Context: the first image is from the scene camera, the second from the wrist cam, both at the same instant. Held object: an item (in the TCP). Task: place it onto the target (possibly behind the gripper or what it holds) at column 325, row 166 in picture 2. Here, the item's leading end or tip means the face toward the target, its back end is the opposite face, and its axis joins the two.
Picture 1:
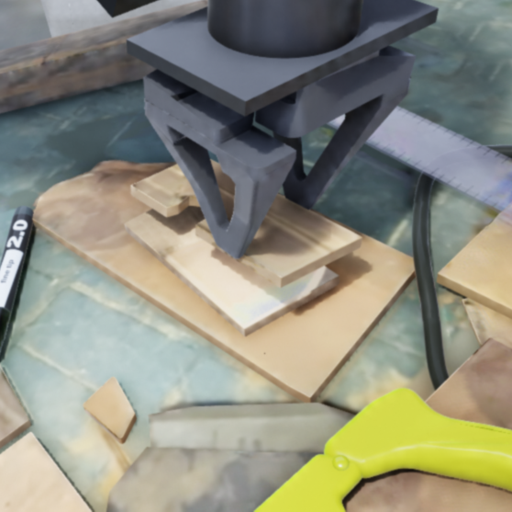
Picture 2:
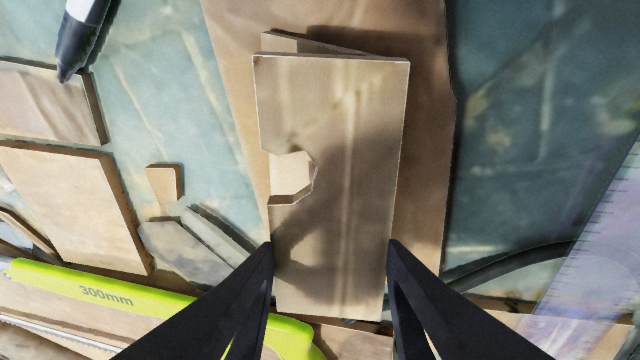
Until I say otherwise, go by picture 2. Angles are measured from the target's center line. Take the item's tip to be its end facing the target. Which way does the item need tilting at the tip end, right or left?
Right
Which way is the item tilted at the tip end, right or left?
Left
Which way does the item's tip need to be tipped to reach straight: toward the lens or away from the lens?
Toward the lens, by 8°.
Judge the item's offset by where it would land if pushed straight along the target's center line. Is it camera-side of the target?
No.
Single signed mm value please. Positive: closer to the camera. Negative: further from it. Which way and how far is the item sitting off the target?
-3.9
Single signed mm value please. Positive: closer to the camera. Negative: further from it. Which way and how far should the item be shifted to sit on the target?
3.9
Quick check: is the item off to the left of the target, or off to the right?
It's off to the right.
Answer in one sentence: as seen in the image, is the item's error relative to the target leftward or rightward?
Its error is rightward.
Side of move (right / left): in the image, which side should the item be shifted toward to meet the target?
Left
